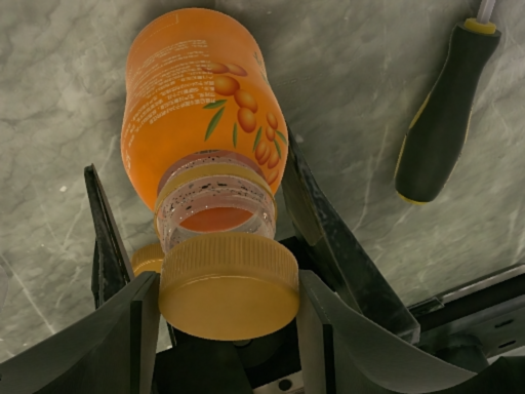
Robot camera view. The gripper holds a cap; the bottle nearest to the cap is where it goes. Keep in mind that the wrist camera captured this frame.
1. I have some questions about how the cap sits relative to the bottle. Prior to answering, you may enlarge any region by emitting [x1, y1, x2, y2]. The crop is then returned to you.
[100, 144, 350, 394]
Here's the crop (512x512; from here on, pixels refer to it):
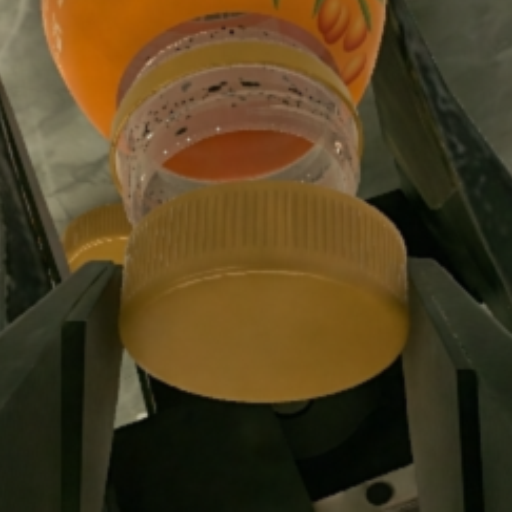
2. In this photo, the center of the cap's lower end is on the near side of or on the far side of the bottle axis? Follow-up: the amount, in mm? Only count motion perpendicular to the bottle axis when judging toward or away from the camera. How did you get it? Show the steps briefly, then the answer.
Leading end at [266, 262], bottle at [246, 205]
Gap along the axis ≈ 11.2 mm
Pushed straight on, it lands at [257, 206]
Its miss has a component of 2.7 px to the far side
Scale that way ≈ 4.41 px/mm
Offset = 2.7 / 4.41 = 0.6 mm
So: far side, 0.6 mm
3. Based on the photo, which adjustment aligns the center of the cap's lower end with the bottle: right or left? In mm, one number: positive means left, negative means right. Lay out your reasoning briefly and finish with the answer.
Leading end at [266, 262], bottle at [246, 205]
Gap along the axis ≈ 11.2 mm
Pushed straight on, it lands at [257, 206]
Its miss has a component of 11.7 px right
Scale that way ≈ 6.58 px/mm
Offset = 11.7 / 6.58 = 1.8 mm
So: 1.8
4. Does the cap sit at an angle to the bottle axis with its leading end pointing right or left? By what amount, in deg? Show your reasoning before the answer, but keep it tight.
Leading end at [266, 262]
10 mm back along its center line: [265, 324]
If it were straight, that would be at [275, 318]
The difference has a component of 10.4 px left
At about 7.29 px/mm, that's 10.4 / 7.29 = 1.4 mm
Its rear end leans asin(1.4 / 10) = 8° that way, so its leading end points right
So: right, 8°
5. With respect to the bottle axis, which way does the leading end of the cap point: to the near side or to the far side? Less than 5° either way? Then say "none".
near side
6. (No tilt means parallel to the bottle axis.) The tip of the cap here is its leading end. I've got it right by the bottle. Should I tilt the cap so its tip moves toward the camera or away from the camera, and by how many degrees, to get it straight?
Tip away from the camera, 6°
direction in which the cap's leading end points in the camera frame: [-0.03, -0.75, 0.66]
